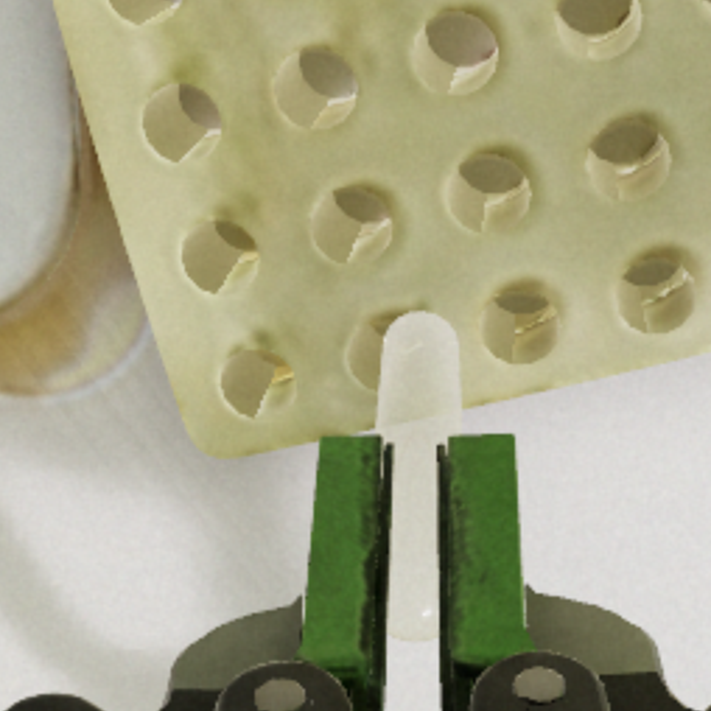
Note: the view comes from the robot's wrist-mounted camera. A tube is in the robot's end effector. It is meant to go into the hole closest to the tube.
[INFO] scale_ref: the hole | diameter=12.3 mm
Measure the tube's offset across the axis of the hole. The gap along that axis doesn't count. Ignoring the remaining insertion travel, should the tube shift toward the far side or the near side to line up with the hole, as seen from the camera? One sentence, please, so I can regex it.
It should shift toward the far side.

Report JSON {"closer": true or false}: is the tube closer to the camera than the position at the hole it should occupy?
{"closer": true}

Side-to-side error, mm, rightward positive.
5 mm

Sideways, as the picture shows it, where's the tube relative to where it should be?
Too far right

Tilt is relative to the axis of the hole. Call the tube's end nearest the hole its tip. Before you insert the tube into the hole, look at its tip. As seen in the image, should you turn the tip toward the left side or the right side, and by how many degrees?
The right side, 4 degrees

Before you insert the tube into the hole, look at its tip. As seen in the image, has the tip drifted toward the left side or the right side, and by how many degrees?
The left side, 4 degrees

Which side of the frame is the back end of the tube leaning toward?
Right
